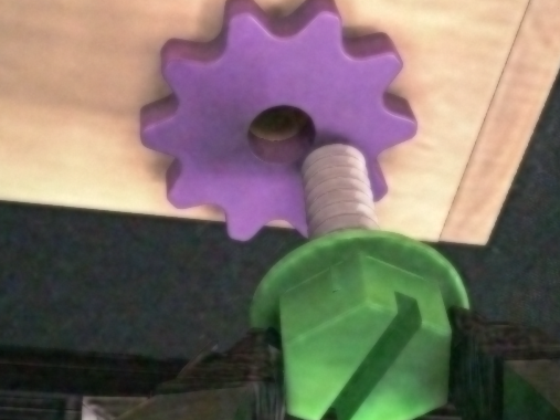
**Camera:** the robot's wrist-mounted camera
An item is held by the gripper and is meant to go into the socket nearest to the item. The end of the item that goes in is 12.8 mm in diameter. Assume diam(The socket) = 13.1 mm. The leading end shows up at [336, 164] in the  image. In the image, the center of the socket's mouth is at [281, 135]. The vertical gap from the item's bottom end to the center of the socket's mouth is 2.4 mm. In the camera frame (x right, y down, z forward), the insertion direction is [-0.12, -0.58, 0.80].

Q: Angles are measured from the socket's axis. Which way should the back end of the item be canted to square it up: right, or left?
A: It should be canted right.
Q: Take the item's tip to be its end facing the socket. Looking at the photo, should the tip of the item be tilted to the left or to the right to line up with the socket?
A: To the left.
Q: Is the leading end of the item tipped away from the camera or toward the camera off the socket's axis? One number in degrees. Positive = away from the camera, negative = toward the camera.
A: +4
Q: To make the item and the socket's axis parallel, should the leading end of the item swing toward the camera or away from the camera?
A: Toward
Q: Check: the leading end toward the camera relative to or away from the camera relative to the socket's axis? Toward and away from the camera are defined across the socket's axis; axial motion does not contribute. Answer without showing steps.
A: Away
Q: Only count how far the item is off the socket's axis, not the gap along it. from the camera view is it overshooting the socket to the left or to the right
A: to the right
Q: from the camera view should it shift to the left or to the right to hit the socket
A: to the left
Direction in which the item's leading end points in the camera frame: [-0.04, -0.55, 0.84]
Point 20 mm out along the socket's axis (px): [295, 195]
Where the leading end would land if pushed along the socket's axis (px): [334, 157]
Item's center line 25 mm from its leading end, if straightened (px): [360, 243]
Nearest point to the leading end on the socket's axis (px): [283, 141]
